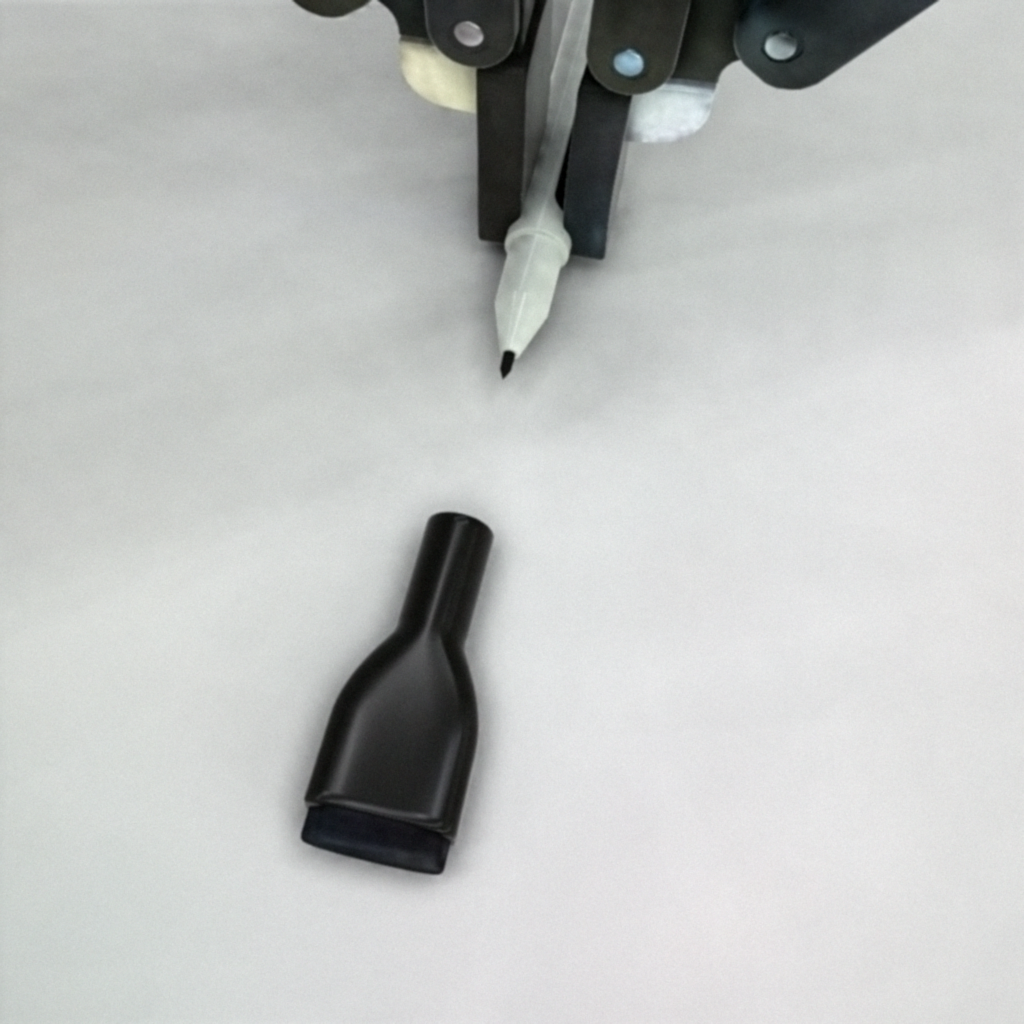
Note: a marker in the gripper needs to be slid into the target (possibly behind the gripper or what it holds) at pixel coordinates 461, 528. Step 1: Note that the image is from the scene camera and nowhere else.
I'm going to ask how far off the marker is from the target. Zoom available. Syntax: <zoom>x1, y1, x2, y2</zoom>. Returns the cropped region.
<zoom>350, 250, 730, 630</zoom>
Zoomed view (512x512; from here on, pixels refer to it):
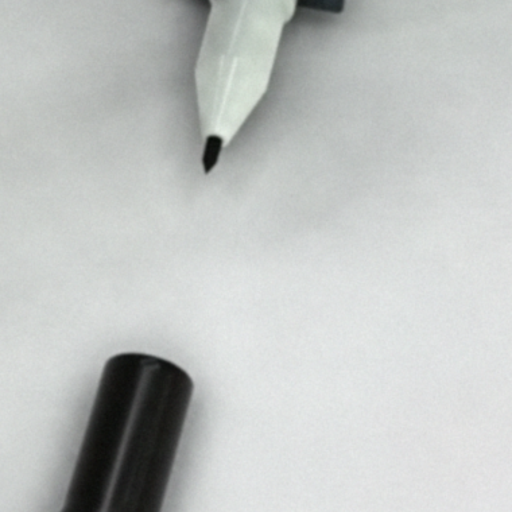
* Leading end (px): x=205, y=175
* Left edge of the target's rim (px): x=110, y=364
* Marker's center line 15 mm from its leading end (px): x=232, y=71
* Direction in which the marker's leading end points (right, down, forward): [-0.21, 0.87, -0.45]
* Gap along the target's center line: 25.2 mm
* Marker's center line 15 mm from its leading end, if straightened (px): x=234, y=72
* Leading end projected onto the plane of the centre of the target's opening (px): x=152, y=367

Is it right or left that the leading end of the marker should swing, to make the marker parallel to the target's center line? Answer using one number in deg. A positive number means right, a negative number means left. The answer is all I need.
-1

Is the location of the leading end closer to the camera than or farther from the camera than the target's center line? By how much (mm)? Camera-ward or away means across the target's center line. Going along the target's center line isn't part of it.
1.9 mm closer

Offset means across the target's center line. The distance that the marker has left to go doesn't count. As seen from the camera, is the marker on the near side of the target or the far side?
near

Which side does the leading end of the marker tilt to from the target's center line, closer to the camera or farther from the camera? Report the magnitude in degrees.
1 deg farther
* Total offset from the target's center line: 1.9 mm
